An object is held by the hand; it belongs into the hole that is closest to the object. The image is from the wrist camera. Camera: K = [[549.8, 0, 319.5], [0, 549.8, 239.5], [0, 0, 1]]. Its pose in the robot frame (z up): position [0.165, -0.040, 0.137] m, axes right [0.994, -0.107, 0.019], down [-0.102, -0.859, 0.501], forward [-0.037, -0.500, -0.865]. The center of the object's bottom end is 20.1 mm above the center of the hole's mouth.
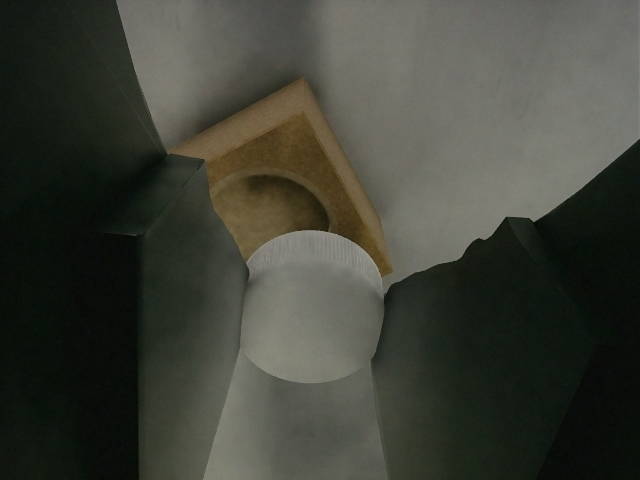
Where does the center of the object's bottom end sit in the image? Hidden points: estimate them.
(310, 292)
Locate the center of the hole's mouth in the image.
(266, 233)
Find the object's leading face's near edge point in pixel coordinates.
(316, 229)
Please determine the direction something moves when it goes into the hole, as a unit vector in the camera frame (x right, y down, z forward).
[-0.02, -0.50, 0.87]
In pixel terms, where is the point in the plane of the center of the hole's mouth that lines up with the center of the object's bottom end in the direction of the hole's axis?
(310, 241)
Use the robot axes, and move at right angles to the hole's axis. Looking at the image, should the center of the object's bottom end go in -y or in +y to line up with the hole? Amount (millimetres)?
+y, 3.1 mm
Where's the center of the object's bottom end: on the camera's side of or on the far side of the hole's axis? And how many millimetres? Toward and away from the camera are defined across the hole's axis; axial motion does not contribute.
far side, 1.3 mm
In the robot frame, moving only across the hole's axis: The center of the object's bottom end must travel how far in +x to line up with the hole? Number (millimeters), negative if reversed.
-9.6
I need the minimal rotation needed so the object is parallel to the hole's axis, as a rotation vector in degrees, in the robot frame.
[0, 1, 0]
